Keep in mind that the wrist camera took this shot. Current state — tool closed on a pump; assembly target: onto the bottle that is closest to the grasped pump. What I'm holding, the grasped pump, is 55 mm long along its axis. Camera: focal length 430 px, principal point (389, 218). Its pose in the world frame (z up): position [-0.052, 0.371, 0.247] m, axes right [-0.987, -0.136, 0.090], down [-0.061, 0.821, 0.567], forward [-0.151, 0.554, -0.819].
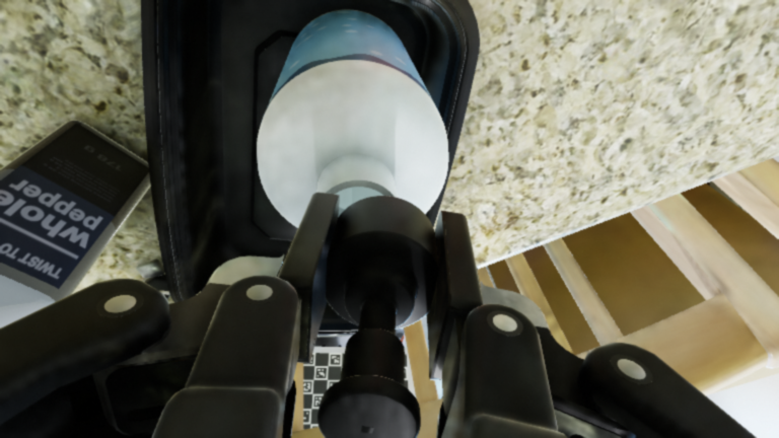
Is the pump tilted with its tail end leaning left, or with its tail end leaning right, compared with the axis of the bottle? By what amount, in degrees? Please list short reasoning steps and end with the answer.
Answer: Leading end at (383, 241)
50 mm back along its center line: (370, 398)
If it were straight, that would be at (406, 420)
The difference has a component of 34.2 px left
At about 5.97 px/mm, that's 34.2 / 5.97 = 5.7 mm
Its tail end leans asin(5.7 / 50) = 7° that way, so its leading end points right
So: left, 7°

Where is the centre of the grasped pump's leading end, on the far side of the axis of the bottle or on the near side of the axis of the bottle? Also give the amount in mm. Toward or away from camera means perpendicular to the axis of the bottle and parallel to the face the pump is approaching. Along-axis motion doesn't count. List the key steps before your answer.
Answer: Leading end at (383, 241), bottle at (358, 218)
Gap along the axis ≈ 8.8 mm
Pushed straight on, it lands at (381, 222)
Its miss has a component of 7.0 px to the far side
Scale that way ≈ 2.91 px/mm
Offset = 7.0 / 2.91 = 2.4 mm
So: far side, 2.4 mm

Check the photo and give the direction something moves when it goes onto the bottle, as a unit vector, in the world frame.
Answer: [0.00, 0.00, -1.00]

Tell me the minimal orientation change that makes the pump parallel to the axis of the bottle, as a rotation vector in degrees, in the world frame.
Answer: [-6, -8, 0]

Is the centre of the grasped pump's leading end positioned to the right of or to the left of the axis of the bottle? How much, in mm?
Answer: right, 6.4 mm

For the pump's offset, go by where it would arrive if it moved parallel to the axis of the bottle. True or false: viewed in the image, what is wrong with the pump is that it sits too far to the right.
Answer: True

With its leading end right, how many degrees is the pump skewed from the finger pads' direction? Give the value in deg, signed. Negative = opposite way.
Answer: 0

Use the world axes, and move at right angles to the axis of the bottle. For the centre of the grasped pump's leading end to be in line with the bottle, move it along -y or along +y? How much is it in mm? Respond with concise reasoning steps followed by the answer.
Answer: Move right ≈ -6.4 mm, along [-0.98, -0.18, 0.00]
Move to the far side ≈ -2.4 mm, along [-0.18, 0.98, 0.00]
y: -6.4 × -0.18 + -2.4 × 0.98 = -1.2 mm
So: -y, 1.2 mm

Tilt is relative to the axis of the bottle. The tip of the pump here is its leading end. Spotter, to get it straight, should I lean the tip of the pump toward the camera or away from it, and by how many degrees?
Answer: Toward the camera, 7°

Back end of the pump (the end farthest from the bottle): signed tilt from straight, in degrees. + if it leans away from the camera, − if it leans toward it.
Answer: -7°
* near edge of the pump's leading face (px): (381, 194)
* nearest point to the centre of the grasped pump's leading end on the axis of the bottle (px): (359, 237)
